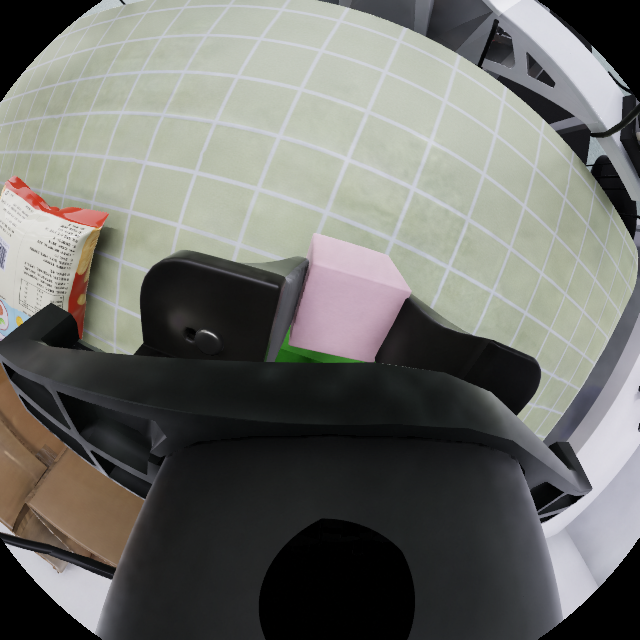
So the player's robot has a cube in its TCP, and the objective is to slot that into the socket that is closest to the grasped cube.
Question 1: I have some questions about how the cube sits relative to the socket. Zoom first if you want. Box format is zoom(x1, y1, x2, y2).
zoom(180, 200, 430, 450)
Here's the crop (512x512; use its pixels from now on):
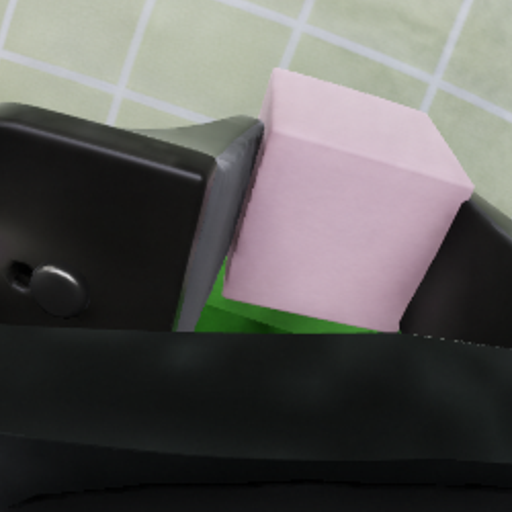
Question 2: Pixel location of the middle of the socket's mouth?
x=252, y=354
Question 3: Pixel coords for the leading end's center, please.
x=307, y=264
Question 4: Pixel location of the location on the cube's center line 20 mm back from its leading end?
x=339, y=184
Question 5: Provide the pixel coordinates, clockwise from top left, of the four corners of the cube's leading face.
x=233, y=203, x=372, y=238, x=396, y=336, x=220, y=299
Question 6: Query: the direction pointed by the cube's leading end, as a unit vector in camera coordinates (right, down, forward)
[-0.28, 0.79, 0.54]
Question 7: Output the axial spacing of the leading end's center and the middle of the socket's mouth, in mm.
27.0 mm
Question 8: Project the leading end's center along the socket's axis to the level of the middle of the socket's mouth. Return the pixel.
x=264, y=366
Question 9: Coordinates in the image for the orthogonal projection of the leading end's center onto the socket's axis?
x=293, y=254
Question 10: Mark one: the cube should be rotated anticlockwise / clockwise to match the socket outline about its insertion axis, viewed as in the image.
clockwise
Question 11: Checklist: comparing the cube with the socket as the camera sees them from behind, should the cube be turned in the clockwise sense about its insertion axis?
Yes
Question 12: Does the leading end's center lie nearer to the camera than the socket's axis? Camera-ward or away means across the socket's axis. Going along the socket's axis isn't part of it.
yes
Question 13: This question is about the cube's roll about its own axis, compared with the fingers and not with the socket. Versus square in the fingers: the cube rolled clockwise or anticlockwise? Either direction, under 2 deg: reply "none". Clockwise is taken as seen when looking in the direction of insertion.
anticlockwise
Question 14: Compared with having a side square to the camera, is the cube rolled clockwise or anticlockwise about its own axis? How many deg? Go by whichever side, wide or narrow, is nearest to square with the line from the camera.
anticlockwise, 15 deg
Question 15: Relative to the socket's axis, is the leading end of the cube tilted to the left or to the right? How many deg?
right, 1 deg
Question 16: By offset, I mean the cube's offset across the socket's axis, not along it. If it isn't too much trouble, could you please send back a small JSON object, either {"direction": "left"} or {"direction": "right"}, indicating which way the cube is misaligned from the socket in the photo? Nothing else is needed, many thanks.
{"direction": "right"}
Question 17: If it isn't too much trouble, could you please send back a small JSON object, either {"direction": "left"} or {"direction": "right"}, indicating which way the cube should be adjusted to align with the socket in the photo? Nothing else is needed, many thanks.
{"direction": "left"}
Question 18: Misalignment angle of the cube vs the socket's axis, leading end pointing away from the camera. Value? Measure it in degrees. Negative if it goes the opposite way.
15
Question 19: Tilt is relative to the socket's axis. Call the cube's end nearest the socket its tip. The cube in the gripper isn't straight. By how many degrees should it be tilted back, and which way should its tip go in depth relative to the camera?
15°, tip toward the camera
